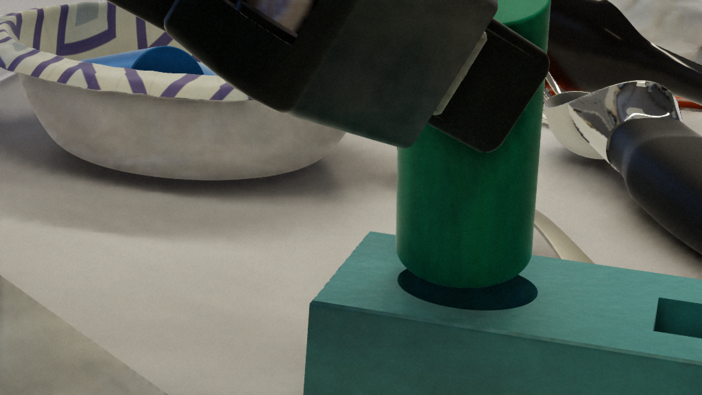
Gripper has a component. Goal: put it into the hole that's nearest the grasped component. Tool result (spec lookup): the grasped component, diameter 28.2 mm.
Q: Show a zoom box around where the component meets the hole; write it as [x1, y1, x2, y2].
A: [360, 90, 630, 360]
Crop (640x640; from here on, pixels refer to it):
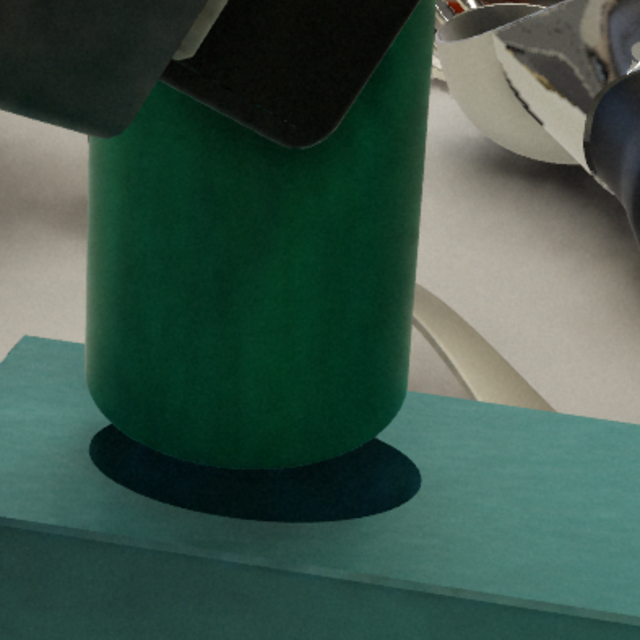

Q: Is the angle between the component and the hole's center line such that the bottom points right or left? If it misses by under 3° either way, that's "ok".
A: ok

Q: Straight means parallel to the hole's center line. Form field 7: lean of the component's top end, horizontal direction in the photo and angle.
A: Left, 2°

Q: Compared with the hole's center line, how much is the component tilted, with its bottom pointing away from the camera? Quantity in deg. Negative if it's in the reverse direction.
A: 16

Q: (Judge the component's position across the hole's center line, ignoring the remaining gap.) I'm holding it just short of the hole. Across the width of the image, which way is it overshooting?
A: To the left.

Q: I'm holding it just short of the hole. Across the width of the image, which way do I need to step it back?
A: To the right.

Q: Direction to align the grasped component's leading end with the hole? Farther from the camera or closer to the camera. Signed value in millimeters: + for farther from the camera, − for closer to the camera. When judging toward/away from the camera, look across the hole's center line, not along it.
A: -2.5

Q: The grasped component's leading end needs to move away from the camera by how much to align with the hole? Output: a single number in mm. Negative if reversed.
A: -2.5
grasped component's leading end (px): [245, 378]
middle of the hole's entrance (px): [254, 462]
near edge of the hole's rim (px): [249, 520]
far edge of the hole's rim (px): [259, 410]
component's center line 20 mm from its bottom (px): [254, 183]
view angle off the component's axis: 56°
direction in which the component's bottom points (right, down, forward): [0.00, 0.84, 0.54]
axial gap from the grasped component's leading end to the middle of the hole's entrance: 6.8 mm
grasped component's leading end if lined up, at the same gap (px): [262, 389]
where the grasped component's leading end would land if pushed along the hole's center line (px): [238, 451]
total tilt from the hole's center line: 16°
